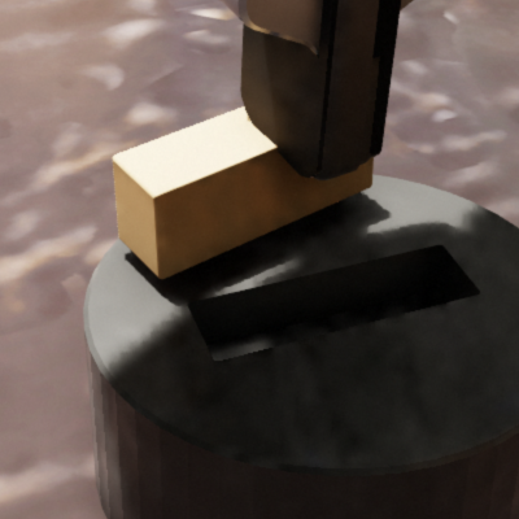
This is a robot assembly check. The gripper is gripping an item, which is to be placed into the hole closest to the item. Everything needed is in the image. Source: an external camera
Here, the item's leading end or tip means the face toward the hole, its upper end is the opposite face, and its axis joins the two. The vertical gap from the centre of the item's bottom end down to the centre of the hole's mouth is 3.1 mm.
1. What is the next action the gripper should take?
Roll the item 15 degrees clockwise, as seen from its upper end. Move the item 13 mm right and 18 mm toward the camera. Then slide it straight in.
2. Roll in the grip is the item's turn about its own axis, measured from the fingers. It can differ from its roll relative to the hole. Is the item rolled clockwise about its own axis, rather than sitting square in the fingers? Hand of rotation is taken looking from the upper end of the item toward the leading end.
No
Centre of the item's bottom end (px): (249,212)
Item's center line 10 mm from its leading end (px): (248,158)
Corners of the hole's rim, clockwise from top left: (180,304), (441,244), (486,294), (215,361)
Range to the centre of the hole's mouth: 21.0 cm
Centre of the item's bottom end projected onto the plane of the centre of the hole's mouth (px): (249,229)
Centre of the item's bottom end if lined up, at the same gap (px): (336,282)
